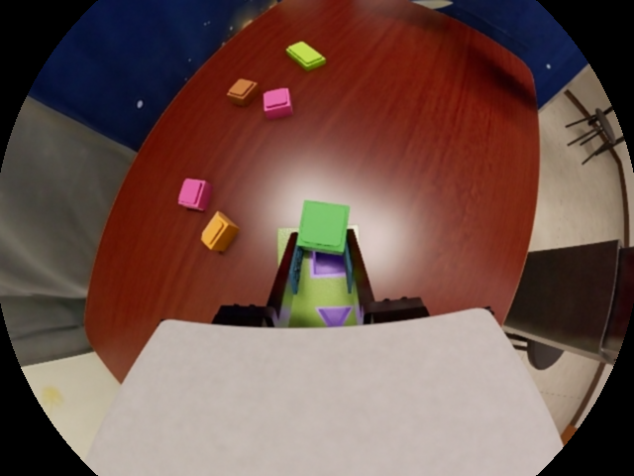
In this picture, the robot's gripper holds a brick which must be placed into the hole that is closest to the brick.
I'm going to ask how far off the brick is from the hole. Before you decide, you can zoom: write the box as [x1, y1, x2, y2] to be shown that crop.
[260, 200, 380, 320]
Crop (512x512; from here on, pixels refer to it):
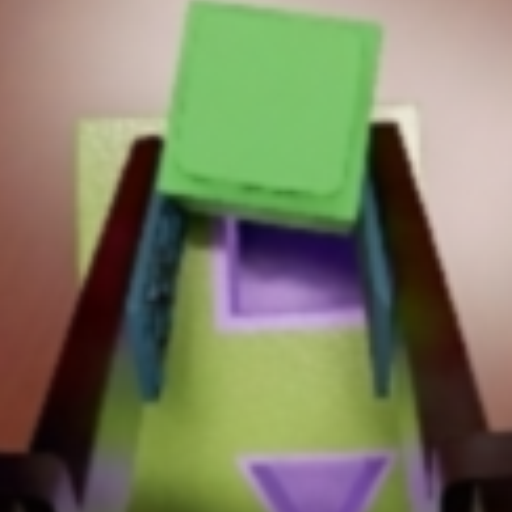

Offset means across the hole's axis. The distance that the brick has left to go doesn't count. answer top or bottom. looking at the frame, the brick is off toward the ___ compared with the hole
top

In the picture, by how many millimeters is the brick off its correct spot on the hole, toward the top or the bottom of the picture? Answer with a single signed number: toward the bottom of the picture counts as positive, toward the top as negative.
-17.0 mm

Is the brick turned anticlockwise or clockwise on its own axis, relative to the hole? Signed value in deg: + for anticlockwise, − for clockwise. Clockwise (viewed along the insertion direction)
-11

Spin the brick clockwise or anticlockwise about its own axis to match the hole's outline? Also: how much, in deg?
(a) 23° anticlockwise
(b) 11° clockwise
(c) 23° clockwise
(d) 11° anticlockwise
d

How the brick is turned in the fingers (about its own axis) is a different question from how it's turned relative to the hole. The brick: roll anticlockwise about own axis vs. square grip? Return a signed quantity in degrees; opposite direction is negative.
-12

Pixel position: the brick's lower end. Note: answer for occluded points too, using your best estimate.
(280, 143)

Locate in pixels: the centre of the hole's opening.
(308, 230)

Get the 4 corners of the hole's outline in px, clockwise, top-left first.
(223, 152), (385, 144), (393, 309), (229, 316)

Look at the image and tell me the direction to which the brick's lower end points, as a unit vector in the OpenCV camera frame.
[0.08, 0.13, 0.99]

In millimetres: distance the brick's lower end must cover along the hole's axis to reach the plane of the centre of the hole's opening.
Can't tell exactly from nearly end-on: roughly 0 to 8 mm. A side view would help.

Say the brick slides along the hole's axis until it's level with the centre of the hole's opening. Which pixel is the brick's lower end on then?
(281, 144)

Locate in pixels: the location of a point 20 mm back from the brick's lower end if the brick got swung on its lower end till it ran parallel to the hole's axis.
(276, 127)
